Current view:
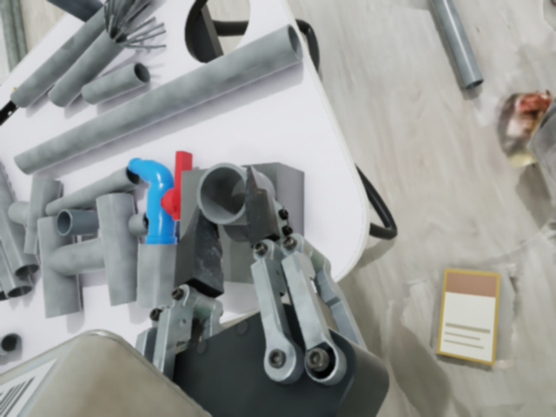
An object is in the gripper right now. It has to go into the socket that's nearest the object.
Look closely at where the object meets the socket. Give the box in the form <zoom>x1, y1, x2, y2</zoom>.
<zoom>210, 130, 350, 270</zoom>
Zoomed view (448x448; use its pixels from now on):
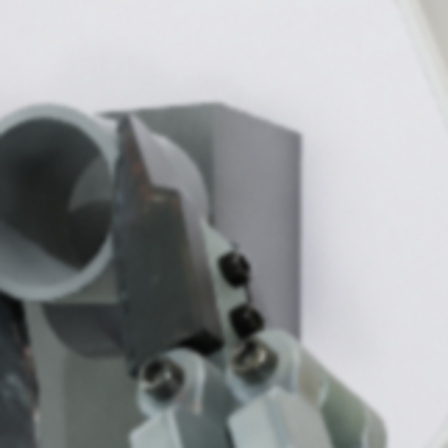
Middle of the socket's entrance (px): [103, 279]
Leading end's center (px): [131, 217]
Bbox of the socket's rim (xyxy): [38, 199, 173, 360]
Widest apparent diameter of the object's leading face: 171 px
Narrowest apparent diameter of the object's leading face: 151 px
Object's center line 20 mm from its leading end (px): [79, 208]
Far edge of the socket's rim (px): [38, 272]
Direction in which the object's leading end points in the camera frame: [0.39, 0.05, 0.92]
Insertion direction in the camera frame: [0.46, 0.05, 0.89]
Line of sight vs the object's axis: 28°
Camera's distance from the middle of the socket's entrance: 22.7 cm
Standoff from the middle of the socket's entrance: 11.9 mm
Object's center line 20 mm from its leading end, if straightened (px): [71, 208]
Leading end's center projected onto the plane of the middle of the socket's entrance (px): [162, 221]
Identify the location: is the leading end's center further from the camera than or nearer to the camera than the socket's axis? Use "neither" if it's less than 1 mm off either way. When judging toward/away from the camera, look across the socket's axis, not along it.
Nearer
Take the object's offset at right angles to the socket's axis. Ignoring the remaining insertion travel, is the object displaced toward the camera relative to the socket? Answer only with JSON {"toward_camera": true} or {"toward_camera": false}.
{"toward_camera": true}
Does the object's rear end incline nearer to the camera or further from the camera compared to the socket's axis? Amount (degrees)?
Nearer, 5°
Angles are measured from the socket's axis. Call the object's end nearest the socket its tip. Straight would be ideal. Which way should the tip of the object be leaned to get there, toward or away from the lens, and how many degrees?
Toward the lens, 5°
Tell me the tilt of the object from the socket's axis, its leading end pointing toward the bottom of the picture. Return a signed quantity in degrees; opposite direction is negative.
0
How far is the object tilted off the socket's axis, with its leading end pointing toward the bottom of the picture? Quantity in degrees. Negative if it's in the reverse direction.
0
